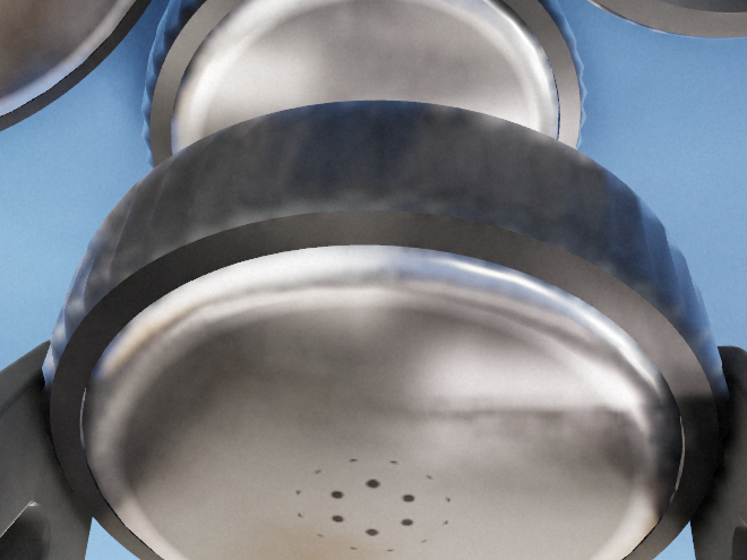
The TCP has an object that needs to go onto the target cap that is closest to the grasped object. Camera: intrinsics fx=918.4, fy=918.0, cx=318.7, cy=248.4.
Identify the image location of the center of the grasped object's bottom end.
(378, 360)

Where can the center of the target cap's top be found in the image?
(367, 161)

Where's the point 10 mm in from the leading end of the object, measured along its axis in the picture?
(375, 445)

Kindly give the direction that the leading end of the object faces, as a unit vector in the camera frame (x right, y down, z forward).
[0.08, -0.63, 0.77]

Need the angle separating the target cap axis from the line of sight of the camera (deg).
33

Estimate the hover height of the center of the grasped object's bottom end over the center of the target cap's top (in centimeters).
3.50

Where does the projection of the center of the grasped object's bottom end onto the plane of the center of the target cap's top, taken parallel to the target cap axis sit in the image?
(354, 158)

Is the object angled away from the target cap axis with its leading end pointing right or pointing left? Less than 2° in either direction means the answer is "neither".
right

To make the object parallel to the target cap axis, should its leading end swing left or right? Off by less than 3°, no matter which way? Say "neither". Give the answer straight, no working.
left

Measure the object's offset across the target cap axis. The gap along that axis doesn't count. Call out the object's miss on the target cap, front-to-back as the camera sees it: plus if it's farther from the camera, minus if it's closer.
-0.6 mm

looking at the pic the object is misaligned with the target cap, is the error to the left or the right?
to the left

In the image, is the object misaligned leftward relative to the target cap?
Yes
